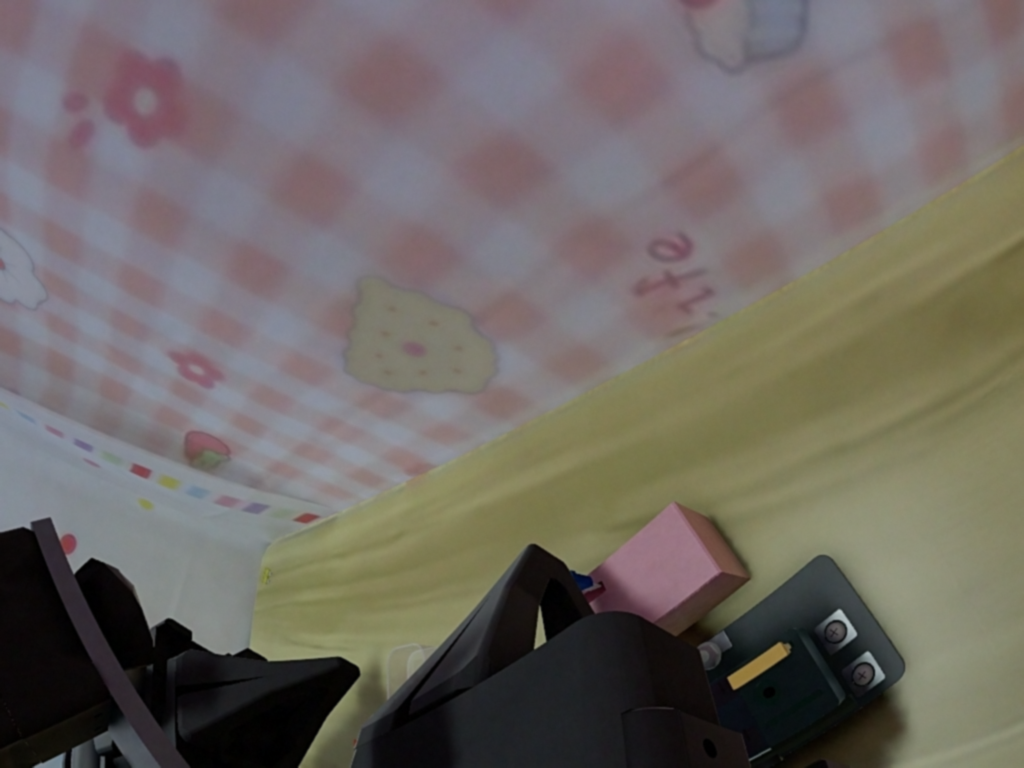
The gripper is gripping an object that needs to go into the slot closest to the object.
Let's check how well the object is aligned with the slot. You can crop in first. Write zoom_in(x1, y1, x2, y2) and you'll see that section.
zoom_in(540, 540, 640, 640)
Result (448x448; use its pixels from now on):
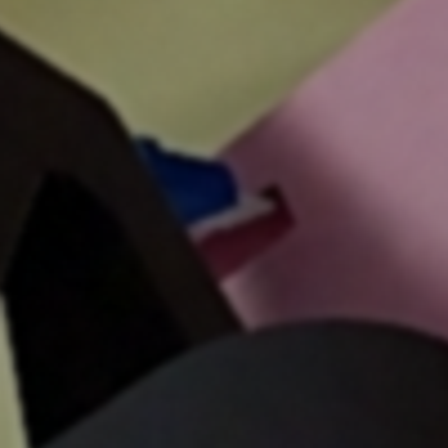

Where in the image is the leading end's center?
(202, 234)

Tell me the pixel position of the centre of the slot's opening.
(198, 271)

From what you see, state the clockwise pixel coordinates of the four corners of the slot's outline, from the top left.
(104, 313), (275, 181), (297, 224), (123, 356)

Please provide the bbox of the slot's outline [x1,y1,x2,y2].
[104, 181, 297, 356]

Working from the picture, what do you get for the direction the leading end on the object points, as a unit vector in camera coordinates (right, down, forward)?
[0.71, 0.42, 0.56]

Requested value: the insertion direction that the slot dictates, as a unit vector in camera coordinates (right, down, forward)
[0.71, 0.40, 0.58]

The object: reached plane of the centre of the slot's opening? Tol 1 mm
Yes

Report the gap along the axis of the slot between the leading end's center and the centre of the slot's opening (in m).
0.0001 m

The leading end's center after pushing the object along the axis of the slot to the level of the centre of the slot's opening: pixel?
(203, 234)

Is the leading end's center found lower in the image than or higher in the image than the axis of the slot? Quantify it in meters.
Higher, 0.0029 m

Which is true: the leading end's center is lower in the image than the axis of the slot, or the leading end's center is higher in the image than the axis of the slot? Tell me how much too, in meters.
Higher, 0.0029 m

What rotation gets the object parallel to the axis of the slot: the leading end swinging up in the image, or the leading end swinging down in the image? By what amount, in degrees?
Up, 1.1°

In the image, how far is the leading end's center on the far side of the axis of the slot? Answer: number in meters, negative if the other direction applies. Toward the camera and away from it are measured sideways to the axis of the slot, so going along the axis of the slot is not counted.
0.0001

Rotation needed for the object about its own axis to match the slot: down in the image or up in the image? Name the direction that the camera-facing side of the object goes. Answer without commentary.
Up

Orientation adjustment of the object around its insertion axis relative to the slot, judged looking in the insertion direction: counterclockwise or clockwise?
counterclockwise

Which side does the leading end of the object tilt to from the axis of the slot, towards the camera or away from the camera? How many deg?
Towards, 0.8°
